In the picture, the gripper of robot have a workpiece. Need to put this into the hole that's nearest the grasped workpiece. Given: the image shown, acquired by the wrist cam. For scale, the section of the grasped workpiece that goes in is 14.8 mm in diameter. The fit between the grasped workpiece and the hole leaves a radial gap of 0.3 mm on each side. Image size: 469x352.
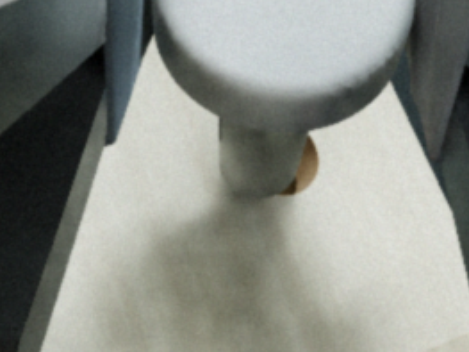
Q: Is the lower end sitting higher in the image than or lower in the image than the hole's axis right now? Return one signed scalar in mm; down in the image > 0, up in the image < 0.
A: 3
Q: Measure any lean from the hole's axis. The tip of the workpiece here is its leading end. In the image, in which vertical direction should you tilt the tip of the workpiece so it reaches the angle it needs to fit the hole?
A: Up
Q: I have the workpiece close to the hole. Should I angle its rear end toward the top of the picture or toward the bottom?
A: Bottom
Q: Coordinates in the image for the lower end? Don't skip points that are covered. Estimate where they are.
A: (258, 162)
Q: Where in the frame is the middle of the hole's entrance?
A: (279, 155)
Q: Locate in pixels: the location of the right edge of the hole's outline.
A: (318, 162)
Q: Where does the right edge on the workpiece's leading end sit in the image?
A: (297, 163)
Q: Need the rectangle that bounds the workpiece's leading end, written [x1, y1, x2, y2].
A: [218, 127, 297, 199]
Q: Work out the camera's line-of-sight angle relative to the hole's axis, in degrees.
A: 29.9
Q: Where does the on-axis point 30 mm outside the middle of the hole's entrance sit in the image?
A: (342, 84)
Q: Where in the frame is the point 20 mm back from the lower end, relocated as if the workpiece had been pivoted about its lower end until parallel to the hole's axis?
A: (296, 116)
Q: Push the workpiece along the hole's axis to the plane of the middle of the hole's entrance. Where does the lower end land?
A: (254, 166)
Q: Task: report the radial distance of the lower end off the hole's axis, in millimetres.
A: 6
